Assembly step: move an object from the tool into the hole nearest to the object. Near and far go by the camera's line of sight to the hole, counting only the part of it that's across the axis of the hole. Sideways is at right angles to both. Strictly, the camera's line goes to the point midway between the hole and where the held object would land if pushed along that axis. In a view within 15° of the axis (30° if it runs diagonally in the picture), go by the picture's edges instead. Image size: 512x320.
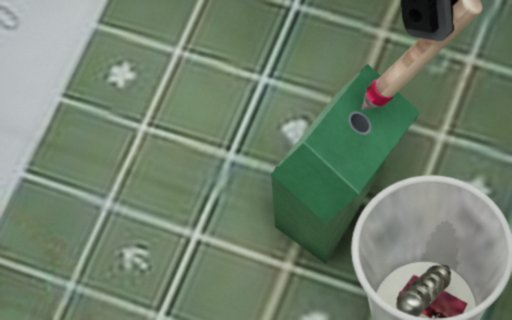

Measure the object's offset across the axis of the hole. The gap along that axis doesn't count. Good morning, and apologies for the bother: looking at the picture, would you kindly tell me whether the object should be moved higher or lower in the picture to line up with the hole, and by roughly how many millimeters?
Lower, by 4.0 mm
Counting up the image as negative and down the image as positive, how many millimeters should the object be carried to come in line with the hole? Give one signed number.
+4.0 mm
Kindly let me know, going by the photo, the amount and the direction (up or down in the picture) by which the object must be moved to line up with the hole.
Down, 4.0 mm
